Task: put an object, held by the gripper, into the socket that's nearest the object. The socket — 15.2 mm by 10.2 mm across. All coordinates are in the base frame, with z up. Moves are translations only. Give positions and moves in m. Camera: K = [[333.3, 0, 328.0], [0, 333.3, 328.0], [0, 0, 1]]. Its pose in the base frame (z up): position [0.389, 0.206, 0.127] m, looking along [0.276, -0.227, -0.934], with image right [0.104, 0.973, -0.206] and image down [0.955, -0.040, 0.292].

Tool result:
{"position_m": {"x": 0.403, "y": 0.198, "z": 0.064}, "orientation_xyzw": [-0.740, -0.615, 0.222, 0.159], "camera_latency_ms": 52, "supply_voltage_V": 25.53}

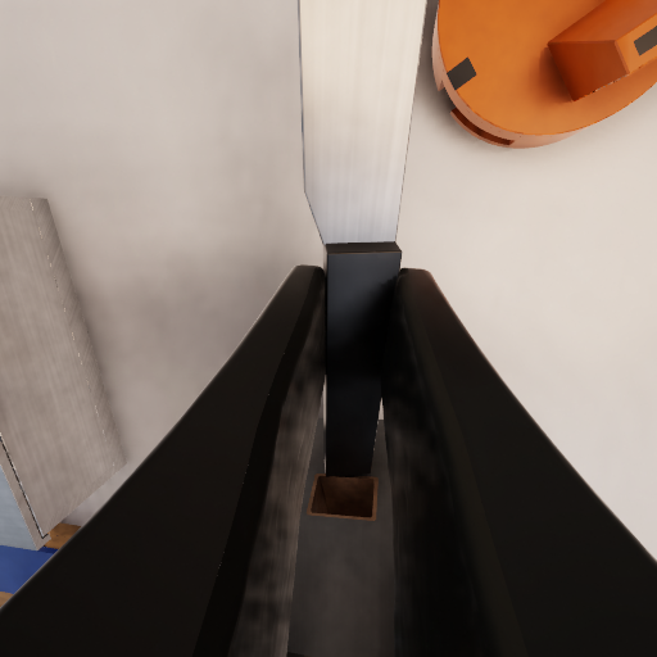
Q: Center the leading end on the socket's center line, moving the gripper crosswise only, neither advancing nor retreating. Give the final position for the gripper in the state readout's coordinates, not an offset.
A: {"x": 0.405, "y": 0.198, "z": 0.072}
